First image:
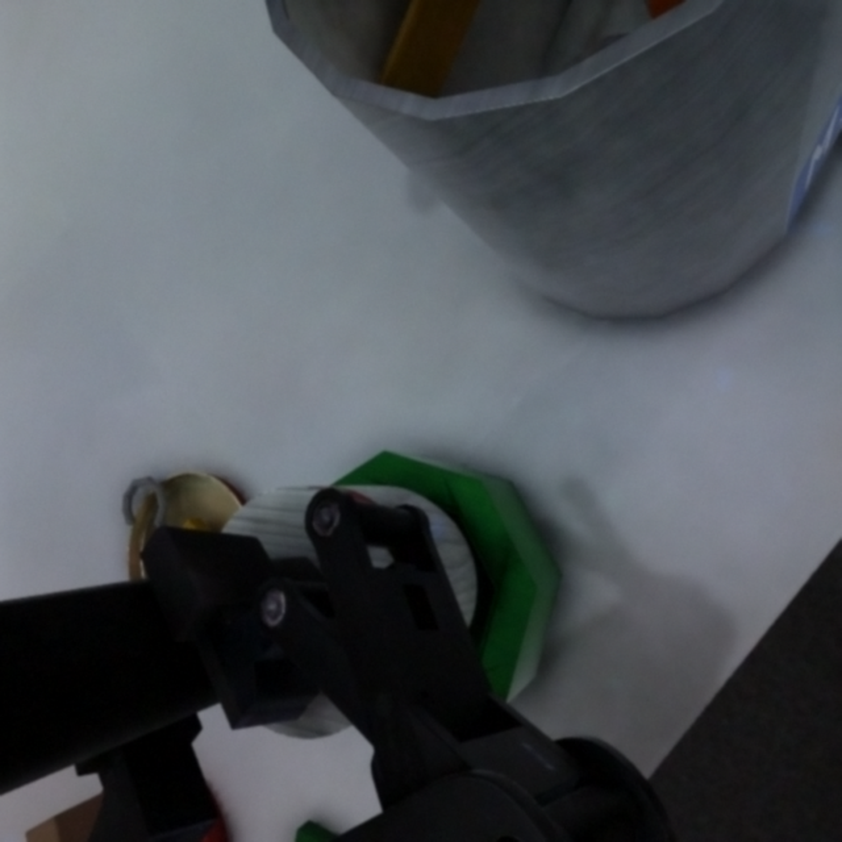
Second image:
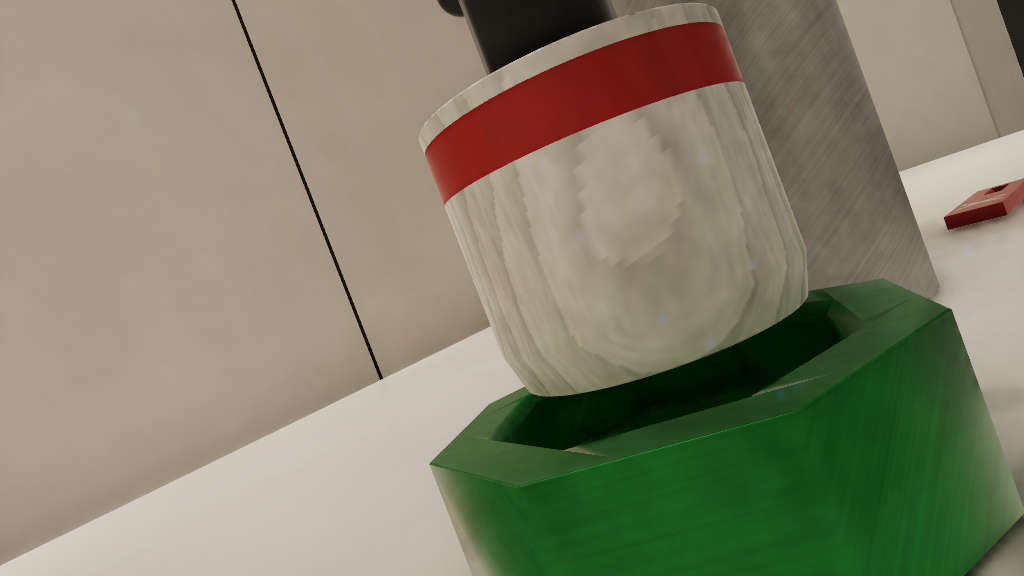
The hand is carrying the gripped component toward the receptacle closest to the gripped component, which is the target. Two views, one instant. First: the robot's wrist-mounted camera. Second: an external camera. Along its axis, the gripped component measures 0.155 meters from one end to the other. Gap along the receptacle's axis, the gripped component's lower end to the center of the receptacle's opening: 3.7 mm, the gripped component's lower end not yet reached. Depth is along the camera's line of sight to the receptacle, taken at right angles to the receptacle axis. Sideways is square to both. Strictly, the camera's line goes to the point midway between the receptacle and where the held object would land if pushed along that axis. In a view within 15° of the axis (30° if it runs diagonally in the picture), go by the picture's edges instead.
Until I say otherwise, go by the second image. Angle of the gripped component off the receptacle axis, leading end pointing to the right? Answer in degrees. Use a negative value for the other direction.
0
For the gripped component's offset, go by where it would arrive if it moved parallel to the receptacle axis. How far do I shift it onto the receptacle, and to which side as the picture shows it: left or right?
1.2 mm to the left
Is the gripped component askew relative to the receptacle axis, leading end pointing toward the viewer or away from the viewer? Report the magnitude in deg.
0°
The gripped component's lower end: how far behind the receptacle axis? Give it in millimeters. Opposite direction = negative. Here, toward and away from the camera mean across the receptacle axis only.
+4.5
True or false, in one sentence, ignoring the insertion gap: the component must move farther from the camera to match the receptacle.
False, it must not move farther from the camera.
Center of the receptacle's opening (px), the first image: (395, 593)
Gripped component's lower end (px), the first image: (395, 580)
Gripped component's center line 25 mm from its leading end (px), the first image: (346, 594)
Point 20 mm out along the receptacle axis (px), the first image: (358, 605)
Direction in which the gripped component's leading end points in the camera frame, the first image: [0.44, 0.09, 0.89]
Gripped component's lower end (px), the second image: (661, 339)
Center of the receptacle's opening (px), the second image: (663, 367)
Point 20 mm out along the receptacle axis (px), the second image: (620, 253)
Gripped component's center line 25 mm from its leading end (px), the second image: (608, 202)
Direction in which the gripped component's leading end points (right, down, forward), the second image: [0.36, 0.93, 0.03]
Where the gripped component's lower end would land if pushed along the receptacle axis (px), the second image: (668, 359)
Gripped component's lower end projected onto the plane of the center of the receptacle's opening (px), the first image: (401, 578)
